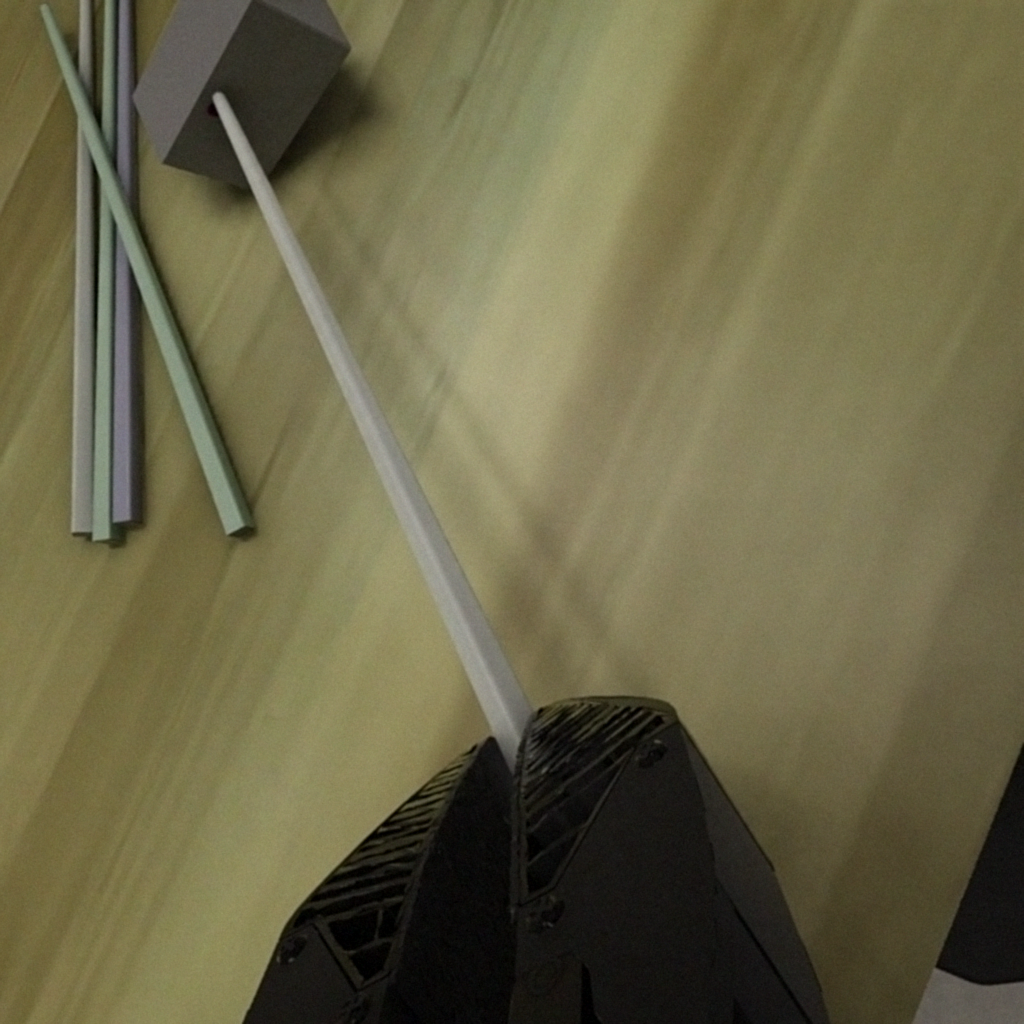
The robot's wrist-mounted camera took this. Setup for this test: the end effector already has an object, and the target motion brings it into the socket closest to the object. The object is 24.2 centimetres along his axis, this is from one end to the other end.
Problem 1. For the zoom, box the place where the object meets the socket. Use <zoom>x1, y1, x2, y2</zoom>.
<zoom>170, 40, 300, 170</zoom>
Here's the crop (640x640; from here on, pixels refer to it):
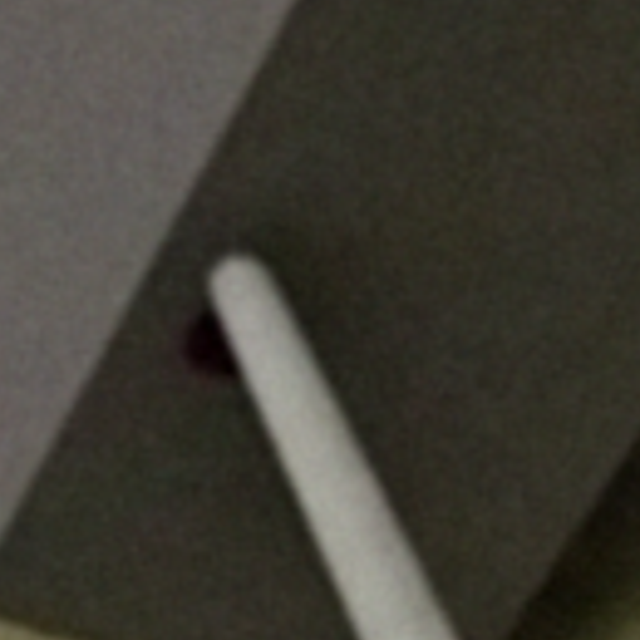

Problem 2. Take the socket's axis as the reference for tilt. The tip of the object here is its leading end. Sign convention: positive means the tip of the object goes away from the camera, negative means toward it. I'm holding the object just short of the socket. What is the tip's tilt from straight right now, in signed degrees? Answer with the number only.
10

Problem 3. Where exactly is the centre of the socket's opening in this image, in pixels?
(225, 343)

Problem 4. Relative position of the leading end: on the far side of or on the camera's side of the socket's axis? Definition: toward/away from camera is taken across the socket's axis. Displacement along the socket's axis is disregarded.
camera's side

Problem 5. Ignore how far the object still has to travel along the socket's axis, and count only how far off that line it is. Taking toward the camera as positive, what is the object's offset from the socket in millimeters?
5 mm

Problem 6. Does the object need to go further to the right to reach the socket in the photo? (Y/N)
N

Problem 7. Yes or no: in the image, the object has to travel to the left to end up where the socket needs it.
Yes

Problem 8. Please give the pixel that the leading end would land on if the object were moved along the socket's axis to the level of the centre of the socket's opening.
(231, 263)

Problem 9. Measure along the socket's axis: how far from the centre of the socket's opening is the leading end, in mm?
1 mm

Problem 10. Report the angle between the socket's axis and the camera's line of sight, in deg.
43°
